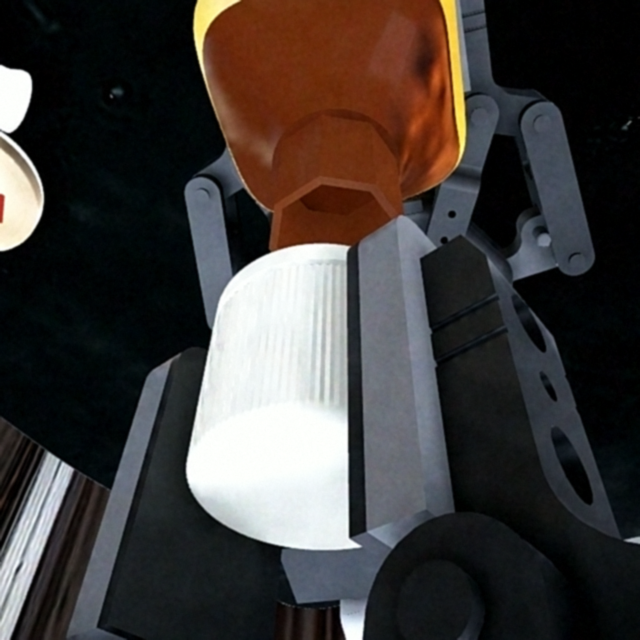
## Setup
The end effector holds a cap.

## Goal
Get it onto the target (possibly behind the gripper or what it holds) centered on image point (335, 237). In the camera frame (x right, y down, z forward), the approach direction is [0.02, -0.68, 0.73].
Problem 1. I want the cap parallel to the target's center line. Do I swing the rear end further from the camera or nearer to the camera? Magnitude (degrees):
Nearer, 2°
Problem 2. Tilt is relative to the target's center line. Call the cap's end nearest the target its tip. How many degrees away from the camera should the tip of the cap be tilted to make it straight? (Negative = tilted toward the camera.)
2°
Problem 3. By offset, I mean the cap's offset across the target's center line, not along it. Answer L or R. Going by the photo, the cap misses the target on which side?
L
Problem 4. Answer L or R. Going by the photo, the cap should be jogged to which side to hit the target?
R
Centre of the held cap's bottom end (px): (323, 327)
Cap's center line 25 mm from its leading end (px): (318, 490)
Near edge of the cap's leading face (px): (324, 242)
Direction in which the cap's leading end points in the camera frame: [0.03, -0.70, 0.71]
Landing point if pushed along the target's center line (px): (326, 222)
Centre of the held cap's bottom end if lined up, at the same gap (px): (334, 342)
